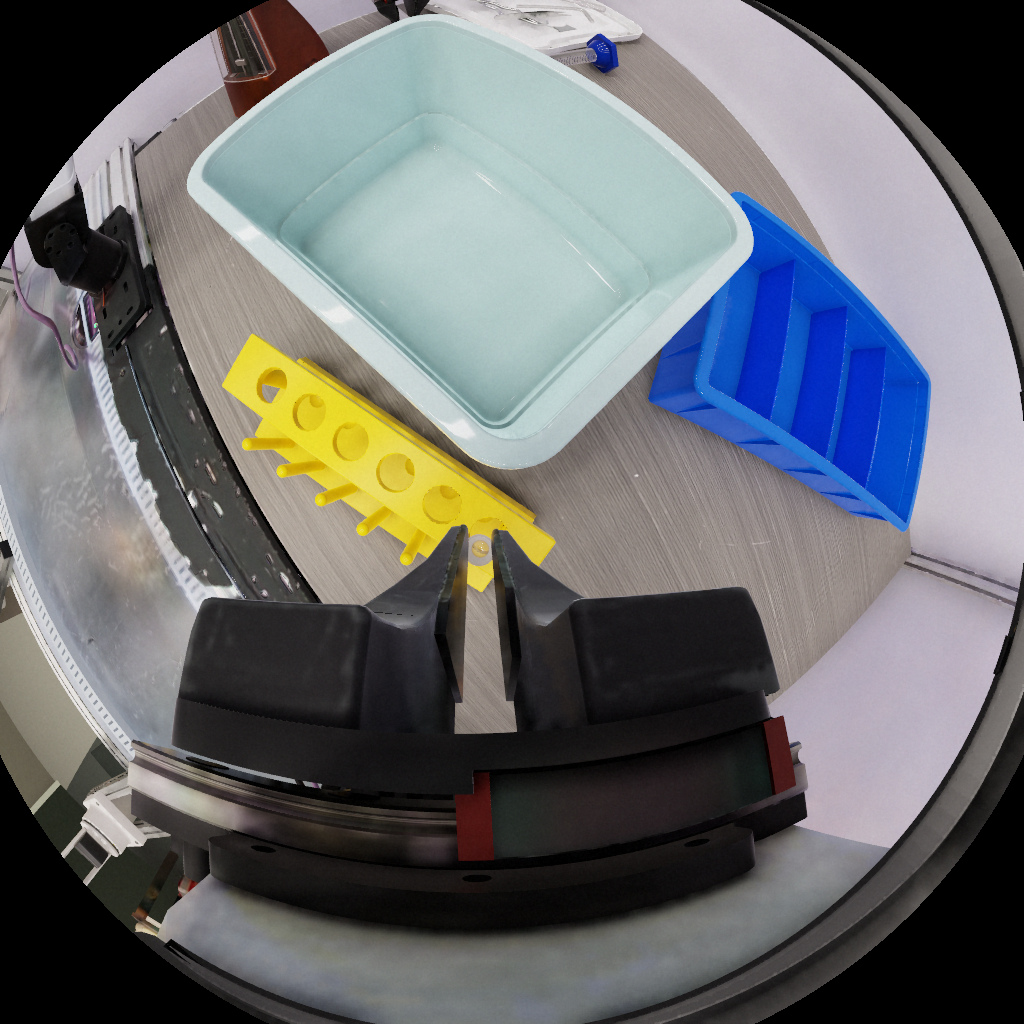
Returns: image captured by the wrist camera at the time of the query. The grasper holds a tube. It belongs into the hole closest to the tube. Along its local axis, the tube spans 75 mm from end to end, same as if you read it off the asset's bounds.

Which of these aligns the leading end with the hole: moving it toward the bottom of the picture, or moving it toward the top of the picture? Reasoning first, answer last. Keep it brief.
Leading end at (480, 548), hole at (489, 536)
Gap along the axis ≈ 1.8 mm
Pushed straight in, it lands at (480, 547)
Its miss has a component of 11.6 px toward the bottom of the picture
Scale that way ≈ 1.7 px/mm
Offset = 11.6 / 1.7 = 6.8 mm
Answer: up
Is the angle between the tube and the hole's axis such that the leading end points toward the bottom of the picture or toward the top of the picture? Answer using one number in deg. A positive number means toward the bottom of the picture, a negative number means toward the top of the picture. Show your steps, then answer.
Leading end at (480, 548)
50 mm back along its center line: (479, 549)
If it were straight, that would be at (483, 578)
The difference has a component of 27.5 px toward the top of the picture
At about 2.16 px/mm, that's 27.5 / 2.16 = 12.7 mm
Its back end leans asin(12.7 / 50) = 15° that way, so its leading end points toward the bottom of the picture
Answer: 15
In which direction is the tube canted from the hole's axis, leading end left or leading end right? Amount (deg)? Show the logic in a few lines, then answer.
Leading end at (480, 548)
50 mm back along its center line: (479, 549)
If it were straight, that would be at (483, 578)
The difference has a component of 2.7 px left
At about 2.27 px/mm, that's 2.7 / 2.27 = 1.2 mm
Its back end leans asin(1.2 / 50) = 1° that way, so its leading end points right
Answer: right, 1 degree
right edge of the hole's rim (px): (508, 535)
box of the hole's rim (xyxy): [469, 517, 508, 554]
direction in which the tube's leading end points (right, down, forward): [-0.07, 0.09, 0.99]
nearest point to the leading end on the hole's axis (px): (489, 536)
